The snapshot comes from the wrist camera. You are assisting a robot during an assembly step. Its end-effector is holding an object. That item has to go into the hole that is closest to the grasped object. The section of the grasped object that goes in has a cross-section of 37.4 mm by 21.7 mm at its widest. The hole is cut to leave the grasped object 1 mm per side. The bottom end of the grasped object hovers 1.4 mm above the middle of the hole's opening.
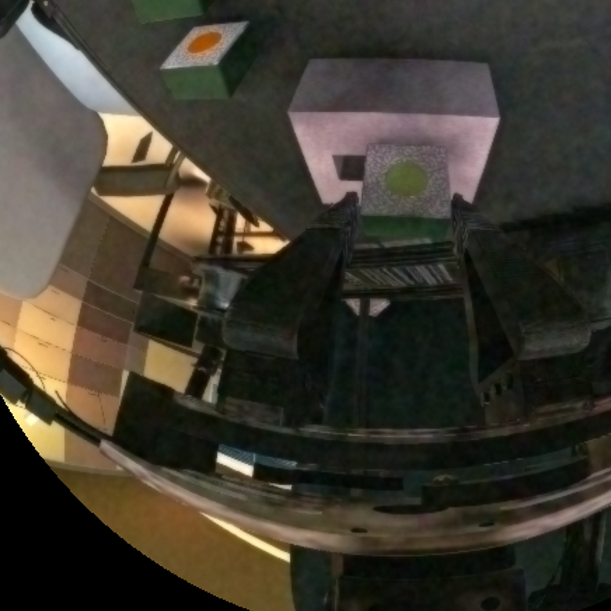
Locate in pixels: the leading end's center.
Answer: (406, 157)

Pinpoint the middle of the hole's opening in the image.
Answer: (372, 169)

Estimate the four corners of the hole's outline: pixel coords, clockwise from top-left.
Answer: (331, 154), (409, 156), (409, 183), (339, 180)

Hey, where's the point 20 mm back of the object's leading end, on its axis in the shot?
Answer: (405, 192)

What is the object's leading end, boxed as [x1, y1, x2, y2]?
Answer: [367, 142, 446, 171]

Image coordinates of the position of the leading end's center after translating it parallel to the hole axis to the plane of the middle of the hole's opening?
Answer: (406, 155)

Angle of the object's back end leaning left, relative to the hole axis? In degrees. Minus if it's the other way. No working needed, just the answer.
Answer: -1

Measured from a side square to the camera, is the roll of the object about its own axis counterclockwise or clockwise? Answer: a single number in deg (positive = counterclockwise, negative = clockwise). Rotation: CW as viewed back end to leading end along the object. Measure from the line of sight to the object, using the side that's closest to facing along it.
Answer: -1

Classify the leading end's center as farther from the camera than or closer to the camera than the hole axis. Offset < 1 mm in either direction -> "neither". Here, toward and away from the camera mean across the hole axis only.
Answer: Closer

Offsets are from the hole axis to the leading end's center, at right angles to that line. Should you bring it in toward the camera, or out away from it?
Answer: Out away from it

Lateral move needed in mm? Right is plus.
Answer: -16.8 mm

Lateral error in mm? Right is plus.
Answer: 16.8 mm

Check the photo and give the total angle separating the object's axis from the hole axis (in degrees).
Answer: 1
